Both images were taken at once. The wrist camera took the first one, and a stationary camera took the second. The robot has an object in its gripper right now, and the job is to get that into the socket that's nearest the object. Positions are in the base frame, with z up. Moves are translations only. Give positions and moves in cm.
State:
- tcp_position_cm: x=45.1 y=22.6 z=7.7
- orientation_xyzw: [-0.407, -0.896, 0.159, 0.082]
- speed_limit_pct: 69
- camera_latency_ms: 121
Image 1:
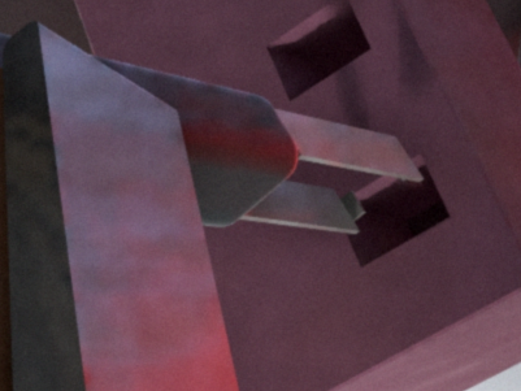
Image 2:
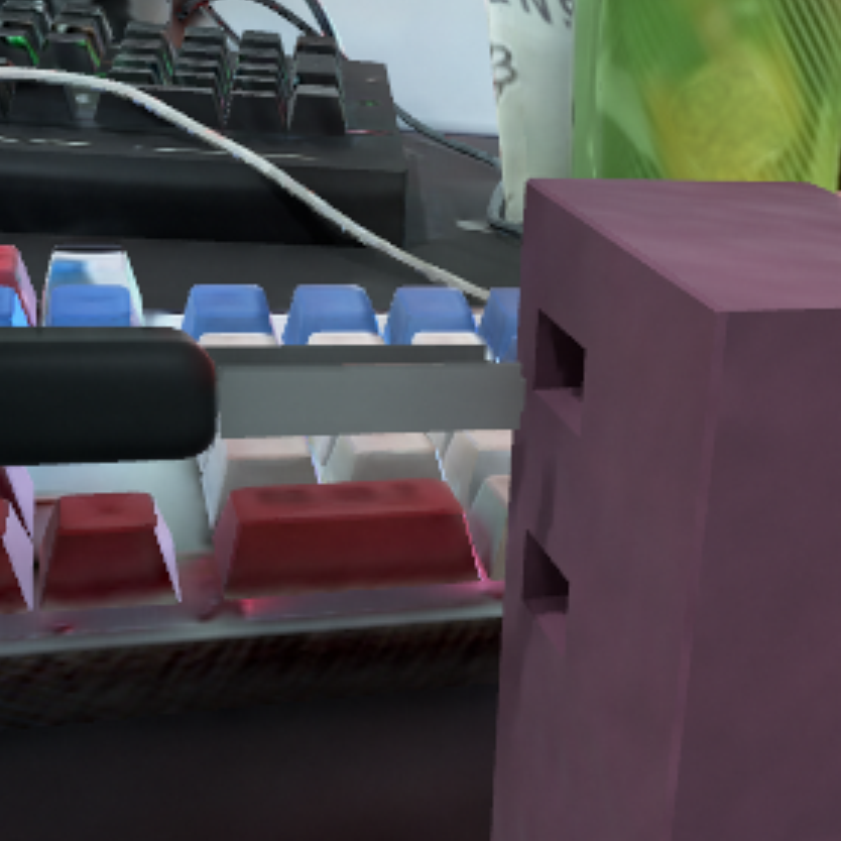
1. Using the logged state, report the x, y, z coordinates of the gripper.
x=45.1 y=22.6 z=7.7
